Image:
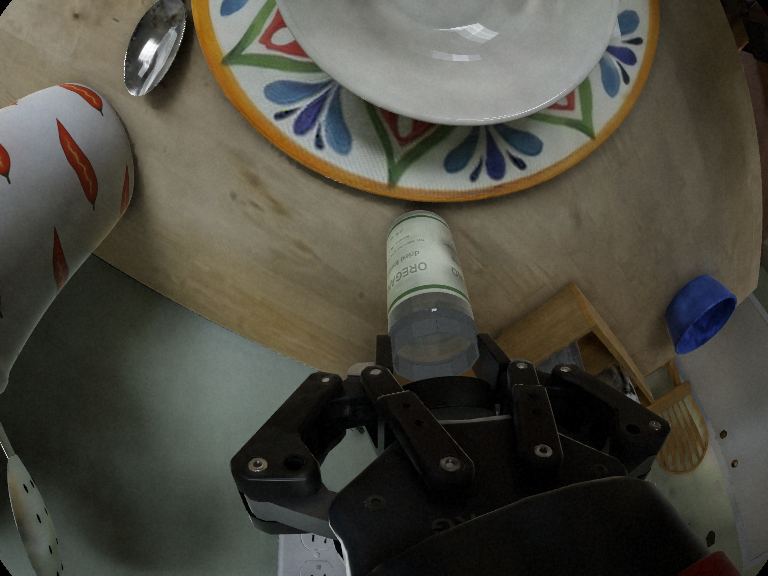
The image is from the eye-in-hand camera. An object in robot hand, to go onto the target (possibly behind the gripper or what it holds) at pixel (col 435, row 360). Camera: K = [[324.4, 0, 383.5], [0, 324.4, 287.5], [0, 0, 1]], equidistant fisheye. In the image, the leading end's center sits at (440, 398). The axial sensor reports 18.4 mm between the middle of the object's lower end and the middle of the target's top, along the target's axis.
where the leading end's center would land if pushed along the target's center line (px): (436, 366)
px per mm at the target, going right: 2.0
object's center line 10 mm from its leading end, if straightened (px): (442, 417)
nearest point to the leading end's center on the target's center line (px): (439, 392)

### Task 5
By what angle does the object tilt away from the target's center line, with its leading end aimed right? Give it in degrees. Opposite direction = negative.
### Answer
1

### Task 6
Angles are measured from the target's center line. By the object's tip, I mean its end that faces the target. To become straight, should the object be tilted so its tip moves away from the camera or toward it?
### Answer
It should be tilted so its tip moves away from the camera.

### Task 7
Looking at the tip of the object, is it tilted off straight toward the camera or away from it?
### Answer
Toward

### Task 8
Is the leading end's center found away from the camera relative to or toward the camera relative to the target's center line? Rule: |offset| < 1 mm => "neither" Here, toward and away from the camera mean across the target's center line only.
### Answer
away
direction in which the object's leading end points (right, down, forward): [-0.02, -0.75, 0.66]
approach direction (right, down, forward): [-0.01, -0.68, 0.73]
